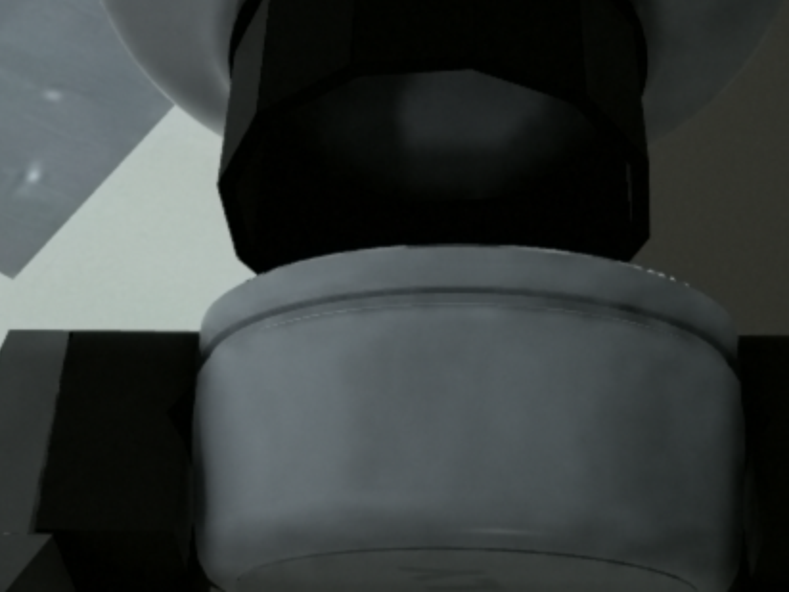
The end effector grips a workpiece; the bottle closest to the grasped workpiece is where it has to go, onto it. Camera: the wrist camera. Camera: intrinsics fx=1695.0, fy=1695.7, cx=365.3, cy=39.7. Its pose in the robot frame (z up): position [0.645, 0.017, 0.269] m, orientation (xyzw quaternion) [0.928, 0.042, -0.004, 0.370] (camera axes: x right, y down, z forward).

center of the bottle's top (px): (434, 211)
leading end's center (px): (466, 337)
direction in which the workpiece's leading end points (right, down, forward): [0.03, -0.88, 0.47]
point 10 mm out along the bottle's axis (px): (433, 312)
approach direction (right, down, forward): [0.04, -0.69, 0.73]
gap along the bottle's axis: 10.3 mm
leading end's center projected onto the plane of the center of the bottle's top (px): (466, 233)
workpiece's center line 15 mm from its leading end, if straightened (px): (467, 514)

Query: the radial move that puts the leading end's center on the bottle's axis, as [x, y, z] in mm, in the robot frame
[-2.8, 2.4, 0.0]

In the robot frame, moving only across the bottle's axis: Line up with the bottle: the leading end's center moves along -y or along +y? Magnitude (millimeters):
+y, 2.4 mm

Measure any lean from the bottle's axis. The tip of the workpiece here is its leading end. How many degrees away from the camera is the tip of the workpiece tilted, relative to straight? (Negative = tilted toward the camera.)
-19°

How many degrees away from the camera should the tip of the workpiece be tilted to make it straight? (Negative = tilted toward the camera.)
19°

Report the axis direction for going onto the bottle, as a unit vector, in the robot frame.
[0.00, 0.00, -1.00]

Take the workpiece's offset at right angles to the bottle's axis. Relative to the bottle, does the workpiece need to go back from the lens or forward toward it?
Forward toward the lens, 2.7 mm.
